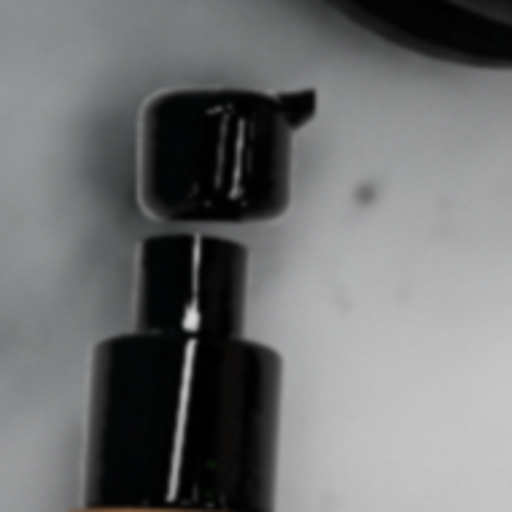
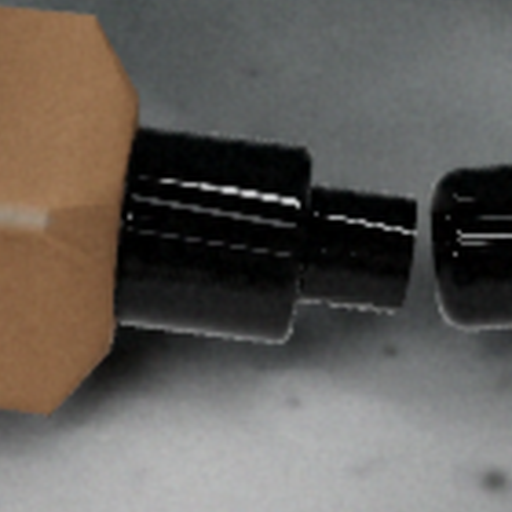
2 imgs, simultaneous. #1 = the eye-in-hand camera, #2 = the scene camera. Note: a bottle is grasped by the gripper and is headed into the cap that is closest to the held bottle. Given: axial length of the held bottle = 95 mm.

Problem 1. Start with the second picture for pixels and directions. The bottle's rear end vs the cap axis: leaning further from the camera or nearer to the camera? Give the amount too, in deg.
nearer, 11°

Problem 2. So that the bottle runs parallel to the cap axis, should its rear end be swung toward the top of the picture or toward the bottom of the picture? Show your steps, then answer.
Leading end at (406, 255)
30 mm back along its center line: (93, 217)
If it were straight, that would be at (103, 280)
The difference has a component of 62.4 px toward the top of the picture
At about 10.2 px/mm, that's 62.4 / 10.2 = 6.1 mm
Its rear end leans asin(6.1 / 30) = 12° that way, so its leading end points toward the bottom of the picture
Answer: down

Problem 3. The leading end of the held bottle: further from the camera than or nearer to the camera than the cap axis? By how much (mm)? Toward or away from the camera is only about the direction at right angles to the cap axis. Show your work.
The second picture: leading end at (406, 255), cap at (436, 251)
The first picture: leading end at (193, 249), cap at (214, 221)
Let g be the gap along the axis, d the offset away from the second picture's camera, and s the offset downward in the second picture
s ≈ 0.1 mm
In the second picture it looks 2.8 mm out along the axis: 1.0 g - 0.04 d = 2.8
In the first picture it looks -1.9 mm across the axis (right is positive): -0.68 d + 0.73 s = -1.9
Solving: g = 2.9 mm, d = 2.9 mm
Answer: further, 2.9 mm
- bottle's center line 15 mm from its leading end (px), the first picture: (185, 397)
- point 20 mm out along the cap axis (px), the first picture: (207, 421)
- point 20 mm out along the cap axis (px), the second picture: (224, 269)
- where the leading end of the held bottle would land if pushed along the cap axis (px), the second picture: (437, 252)
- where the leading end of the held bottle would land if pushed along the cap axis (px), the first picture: (194, 220)

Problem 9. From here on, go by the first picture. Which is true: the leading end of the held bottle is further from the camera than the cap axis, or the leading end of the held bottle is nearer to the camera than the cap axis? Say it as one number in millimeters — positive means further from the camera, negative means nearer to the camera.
2.3

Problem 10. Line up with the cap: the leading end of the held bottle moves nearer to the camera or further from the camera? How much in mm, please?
nearer, 2.3 mm
